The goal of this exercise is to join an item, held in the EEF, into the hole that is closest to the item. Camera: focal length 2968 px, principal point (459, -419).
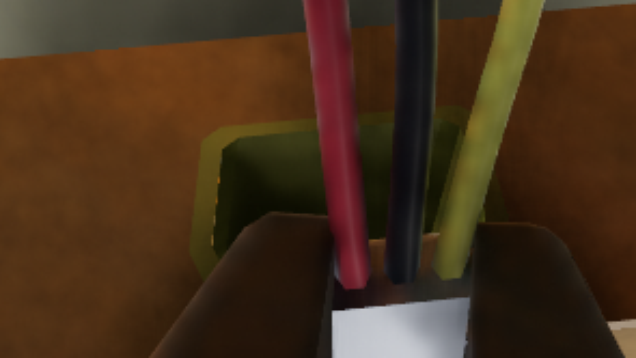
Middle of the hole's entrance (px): (345, 200)
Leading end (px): (394, 337)
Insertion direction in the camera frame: [-0.10, 0.54, 0.84]
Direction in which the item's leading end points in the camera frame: [-0.06, 0.61, 0.79]
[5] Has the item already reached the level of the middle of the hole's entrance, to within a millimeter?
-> Yes
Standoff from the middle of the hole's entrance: 0.0 cm
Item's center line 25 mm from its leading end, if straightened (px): (461, 86)
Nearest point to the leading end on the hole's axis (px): (346, 197)
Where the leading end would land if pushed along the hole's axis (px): (393, 340)
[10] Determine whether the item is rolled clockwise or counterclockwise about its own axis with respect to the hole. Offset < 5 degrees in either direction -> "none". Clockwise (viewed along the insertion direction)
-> none
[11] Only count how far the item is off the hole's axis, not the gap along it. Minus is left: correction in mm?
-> -3 mm
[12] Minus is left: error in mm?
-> 3 mm
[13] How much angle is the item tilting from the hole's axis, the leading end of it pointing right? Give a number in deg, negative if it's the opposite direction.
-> 4
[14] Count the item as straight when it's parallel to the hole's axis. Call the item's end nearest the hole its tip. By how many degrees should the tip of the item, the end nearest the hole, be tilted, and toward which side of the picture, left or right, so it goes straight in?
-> 4° to the left
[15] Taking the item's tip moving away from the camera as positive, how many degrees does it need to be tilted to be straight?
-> 4°
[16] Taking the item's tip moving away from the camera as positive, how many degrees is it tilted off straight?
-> -4°
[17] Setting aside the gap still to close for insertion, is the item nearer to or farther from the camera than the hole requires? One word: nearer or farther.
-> nearer
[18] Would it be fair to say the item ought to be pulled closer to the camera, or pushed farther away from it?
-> pushed
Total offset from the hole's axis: 0.6 cm
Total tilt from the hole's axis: 5 degrees
